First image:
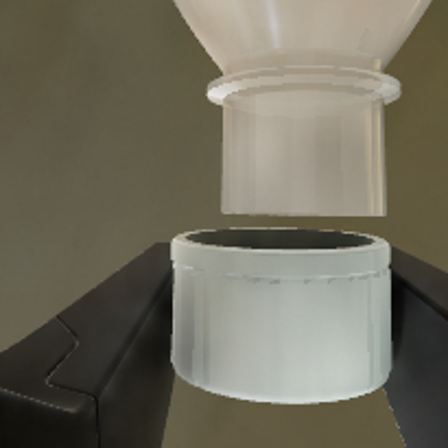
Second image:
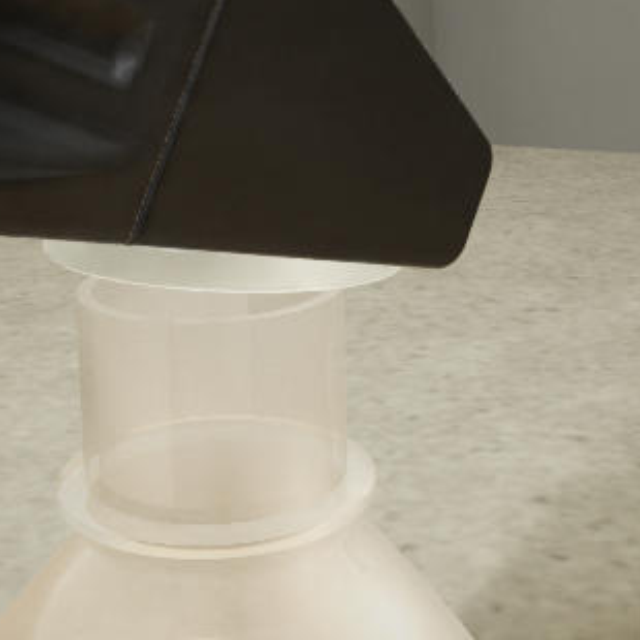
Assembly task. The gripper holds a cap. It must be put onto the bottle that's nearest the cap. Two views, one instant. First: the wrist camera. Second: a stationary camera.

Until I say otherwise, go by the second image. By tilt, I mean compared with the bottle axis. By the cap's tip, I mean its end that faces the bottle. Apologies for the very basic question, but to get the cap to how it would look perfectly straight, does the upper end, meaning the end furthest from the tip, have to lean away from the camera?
No
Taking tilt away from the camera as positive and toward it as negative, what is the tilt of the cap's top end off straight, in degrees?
+3°
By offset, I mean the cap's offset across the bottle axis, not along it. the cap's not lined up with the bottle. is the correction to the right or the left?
to the left
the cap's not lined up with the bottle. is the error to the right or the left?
to the right
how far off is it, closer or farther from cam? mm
closer, 3.4 mm
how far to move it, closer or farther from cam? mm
farther, 3.4 mm
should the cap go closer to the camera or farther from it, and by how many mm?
farther from the camera, 3.4 mm
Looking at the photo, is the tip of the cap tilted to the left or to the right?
To the left.
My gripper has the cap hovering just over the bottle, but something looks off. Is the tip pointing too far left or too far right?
Too far left.
